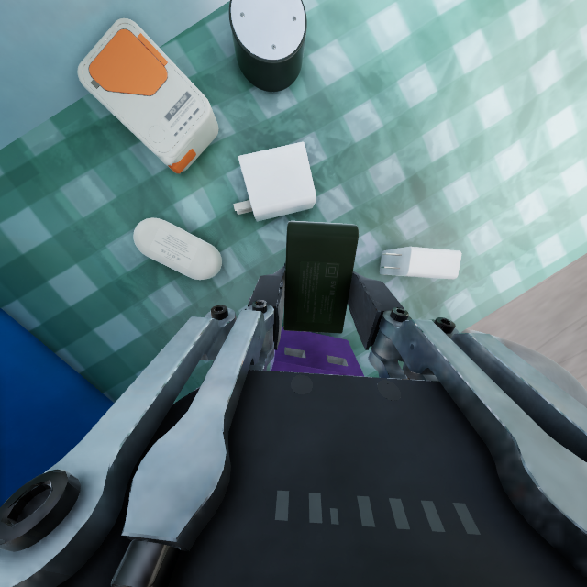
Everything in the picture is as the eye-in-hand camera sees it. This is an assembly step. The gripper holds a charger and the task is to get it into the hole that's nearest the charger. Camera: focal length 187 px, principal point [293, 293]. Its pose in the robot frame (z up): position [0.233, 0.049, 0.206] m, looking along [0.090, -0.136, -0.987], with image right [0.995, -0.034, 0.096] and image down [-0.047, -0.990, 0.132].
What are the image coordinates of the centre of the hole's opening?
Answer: [295, 352]
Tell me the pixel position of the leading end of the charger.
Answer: [308, 330]
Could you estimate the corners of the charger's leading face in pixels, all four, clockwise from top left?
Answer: [299, 327], [317, 328], [317, 333], [299, 332]
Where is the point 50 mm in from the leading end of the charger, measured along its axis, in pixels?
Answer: [314, 268]
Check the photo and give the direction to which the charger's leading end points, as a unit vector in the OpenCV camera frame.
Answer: [-0.05, 0.93, 0.37]
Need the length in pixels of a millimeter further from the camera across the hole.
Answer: 0.8
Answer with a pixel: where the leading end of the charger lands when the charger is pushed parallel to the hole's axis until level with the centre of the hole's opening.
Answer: [300, 353]
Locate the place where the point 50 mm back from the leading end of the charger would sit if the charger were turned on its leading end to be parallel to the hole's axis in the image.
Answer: [329, 271]
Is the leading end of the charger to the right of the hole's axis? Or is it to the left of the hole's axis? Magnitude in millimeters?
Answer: right, 4 mm
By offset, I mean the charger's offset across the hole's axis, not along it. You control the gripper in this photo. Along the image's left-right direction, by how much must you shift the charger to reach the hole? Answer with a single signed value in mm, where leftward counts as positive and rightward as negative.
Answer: +4 mm
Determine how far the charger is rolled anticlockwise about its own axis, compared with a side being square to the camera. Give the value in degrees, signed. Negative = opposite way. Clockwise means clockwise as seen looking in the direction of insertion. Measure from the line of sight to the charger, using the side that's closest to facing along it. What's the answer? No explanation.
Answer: 6
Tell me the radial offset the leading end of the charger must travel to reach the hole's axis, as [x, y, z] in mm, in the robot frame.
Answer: [-4.1, 1.3, -0.5]
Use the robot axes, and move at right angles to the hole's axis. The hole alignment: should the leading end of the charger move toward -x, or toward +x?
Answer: -x
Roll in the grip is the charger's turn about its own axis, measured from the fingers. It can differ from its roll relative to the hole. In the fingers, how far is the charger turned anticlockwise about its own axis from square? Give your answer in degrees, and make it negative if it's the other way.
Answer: 1
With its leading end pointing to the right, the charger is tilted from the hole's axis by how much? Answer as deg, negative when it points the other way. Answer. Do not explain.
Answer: 12
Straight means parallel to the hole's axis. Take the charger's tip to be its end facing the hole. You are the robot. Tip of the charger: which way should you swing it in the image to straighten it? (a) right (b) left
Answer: b
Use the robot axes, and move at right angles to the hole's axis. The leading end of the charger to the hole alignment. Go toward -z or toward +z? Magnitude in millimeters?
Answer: 0 mm
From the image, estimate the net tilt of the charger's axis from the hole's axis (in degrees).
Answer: 12 deg
